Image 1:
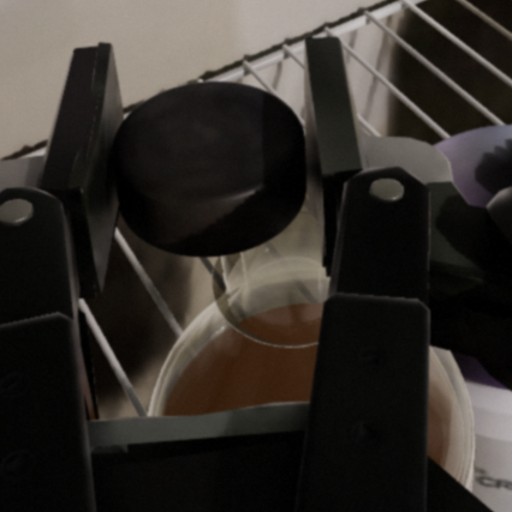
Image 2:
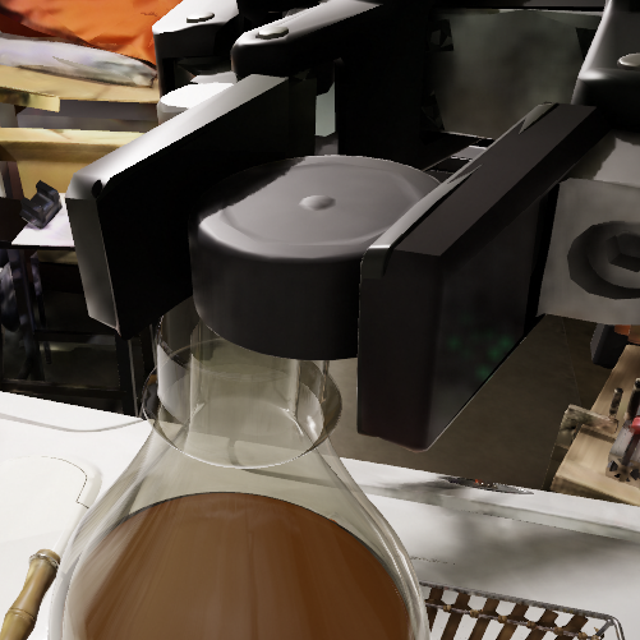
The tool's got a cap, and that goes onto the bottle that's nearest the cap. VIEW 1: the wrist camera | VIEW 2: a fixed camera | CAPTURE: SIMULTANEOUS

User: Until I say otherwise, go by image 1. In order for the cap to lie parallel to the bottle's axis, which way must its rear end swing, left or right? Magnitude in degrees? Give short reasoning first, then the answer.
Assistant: Bottom at (213, 189)
10 mm back along its center line: (209, 142)
If it were straight, that would be at (206, 145)
The difference has a component of 3.5 px right
At about 6.49 px/mm, that's 3.5 / 6.49 = 0.5 mm
Its rear end leans asin(0.5 / 10) = 3° that way, so its bottom points left
=> Left, 3°

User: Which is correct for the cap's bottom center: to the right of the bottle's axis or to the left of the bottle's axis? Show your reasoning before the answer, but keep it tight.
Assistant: Bottom at (213, 189), bottle at (290, 228)
Gap along the axis ≈ 10.4 mm
Pushed straight on, it lands at (220, 231)
Its miss has a component of 69.7 px left
Scale that way ≈ 5.94 px/mm
Offset = 69.7 / 5.94 = 11.7 mm
=> Left

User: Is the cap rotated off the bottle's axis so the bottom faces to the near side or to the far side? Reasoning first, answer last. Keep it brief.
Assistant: If it were straight, the cap would be seen about 44° from end-on
It's seen about 47° from end-on
Its rear end leans 47 - 44 = 3° to the far side, so its bottom points to the near side
=> Near side

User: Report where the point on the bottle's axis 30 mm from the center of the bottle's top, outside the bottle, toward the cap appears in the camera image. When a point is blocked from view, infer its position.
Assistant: (277, 95)

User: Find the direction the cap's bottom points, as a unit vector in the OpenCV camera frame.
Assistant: [-0.03, 0.81, 0.59]

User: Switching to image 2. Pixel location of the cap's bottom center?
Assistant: (317, 289)

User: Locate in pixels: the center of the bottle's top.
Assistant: (242, 325)

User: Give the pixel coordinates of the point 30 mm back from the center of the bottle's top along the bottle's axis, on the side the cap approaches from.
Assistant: (247, 110)

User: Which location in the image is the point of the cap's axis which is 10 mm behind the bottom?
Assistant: (317, 214)

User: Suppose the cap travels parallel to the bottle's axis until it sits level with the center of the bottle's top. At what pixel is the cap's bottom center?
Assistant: (311, 358)

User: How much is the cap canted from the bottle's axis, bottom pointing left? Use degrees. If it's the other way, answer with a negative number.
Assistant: -4

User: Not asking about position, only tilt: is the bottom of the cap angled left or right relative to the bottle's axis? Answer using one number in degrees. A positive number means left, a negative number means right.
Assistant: -4
